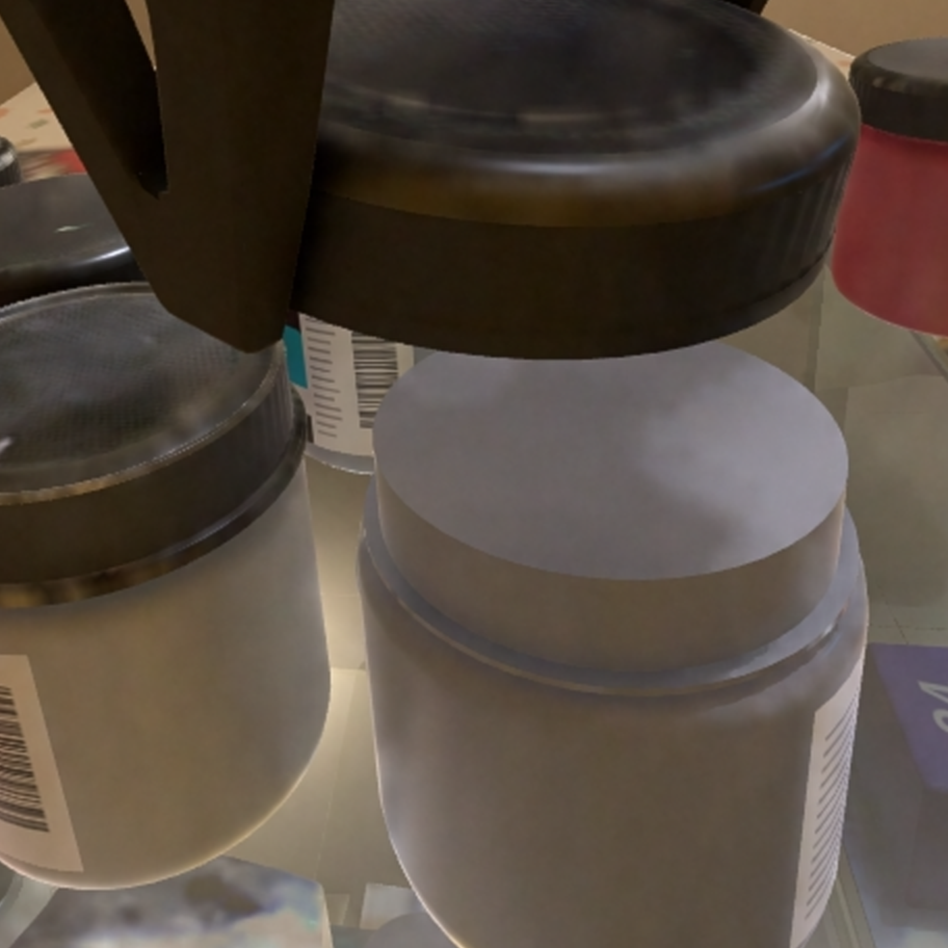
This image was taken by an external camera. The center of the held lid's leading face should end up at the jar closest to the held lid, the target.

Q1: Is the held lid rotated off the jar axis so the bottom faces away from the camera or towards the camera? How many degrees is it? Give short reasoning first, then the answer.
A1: If it were straight, the held lid would be seen about 72° from end-on
It's seen about 65° from end-on
Its upper end leans 72 - 65 = 7° towards the camera, so its bottom points away from the camera
Answer: 7° away
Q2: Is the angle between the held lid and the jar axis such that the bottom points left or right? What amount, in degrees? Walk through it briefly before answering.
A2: Bottom at (485, 169)
10 mm back along its center line: (494, 82)
If it were straight, that would be at (481, 79)
The difference has a component of 13.4 px right
At about 9.74 px/mm, that's 13.4 / 9.74 = 1.4 mm
Its upper end leans asin(1.4 / 10) = 8° that way, so its bottom points left
Answer: 8° left
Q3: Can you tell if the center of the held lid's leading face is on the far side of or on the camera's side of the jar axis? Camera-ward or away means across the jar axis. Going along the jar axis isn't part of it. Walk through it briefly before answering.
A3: Bottom at (485, 169), jar at (596, 422)
Gap along the axis ≈ 42.2 mm
Pushed straight on, it lands at (498, 494)
Its miss has a component of 74.7 px towards the camera
Scale that way ≈ 4.5 px/mm
Offset = 74.7 / 4.5 = 16.6 mm
Answer: Camera's side
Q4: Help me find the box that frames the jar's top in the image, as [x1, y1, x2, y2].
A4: [371, 319, 849, 581]
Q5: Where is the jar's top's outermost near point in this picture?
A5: (611, 581)
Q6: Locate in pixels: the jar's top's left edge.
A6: (372, 417)
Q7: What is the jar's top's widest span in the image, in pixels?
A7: 480
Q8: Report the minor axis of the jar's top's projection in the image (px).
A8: 258
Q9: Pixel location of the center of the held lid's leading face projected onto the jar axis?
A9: (596, 122)
